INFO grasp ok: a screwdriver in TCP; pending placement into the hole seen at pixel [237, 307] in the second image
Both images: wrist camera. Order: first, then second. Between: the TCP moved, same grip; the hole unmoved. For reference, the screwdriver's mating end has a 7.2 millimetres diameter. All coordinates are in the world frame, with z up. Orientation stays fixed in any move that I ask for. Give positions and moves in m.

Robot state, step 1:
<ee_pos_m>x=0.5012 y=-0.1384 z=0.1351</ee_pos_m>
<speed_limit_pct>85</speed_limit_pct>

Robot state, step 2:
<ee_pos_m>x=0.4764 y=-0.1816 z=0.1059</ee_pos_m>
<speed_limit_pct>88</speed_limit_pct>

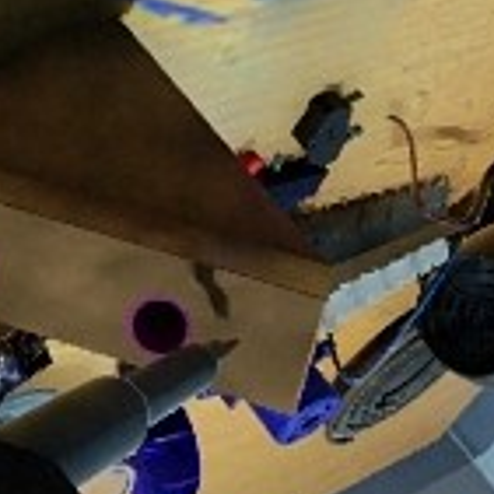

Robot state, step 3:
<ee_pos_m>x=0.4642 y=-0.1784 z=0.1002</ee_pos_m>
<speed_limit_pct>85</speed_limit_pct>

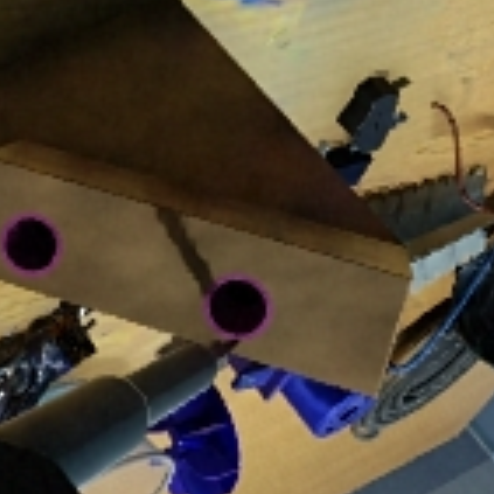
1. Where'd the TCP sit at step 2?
x=0.4764 y=-0.1816 z=0.1059
